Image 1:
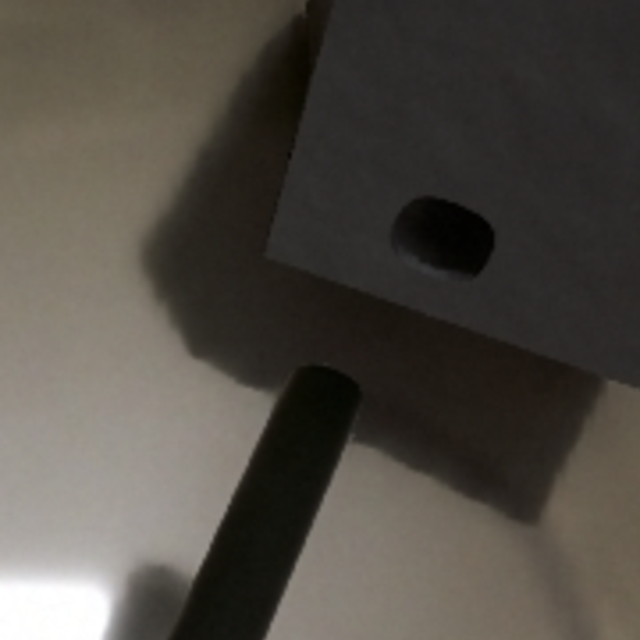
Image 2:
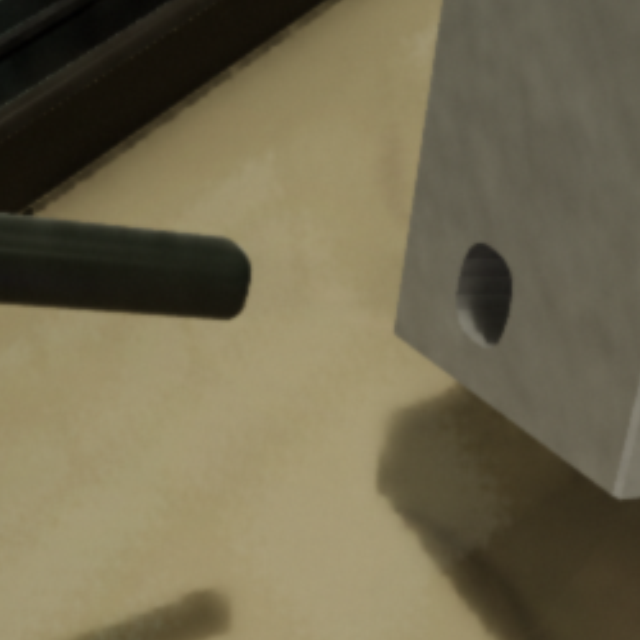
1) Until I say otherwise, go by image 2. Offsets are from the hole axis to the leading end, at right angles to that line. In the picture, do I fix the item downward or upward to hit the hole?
Fix it downward in the picture.
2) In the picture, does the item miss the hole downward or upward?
It misses upward in the picture.
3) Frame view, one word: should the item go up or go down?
down
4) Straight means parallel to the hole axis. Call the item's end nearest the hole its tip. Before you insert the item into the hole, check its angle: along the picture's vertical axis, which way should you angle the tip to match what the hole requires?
Up
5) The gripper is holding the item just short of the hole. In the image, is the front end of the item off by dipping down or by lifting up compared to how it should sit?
down
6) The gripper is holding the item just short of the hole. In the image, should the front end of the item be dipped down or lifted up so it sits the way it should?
up
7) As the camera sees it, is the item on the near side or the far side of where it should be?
the far side
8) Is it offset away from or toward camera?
Away
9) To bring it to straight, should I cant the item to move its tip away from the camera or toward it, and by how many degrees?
Tip toward the camera, 3°
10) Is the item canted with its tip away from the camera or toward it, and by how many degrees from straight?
Tip away from the camera, 3°
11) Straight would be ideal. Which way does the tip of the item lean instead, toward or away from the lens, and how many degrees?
Away from the lens, 3°
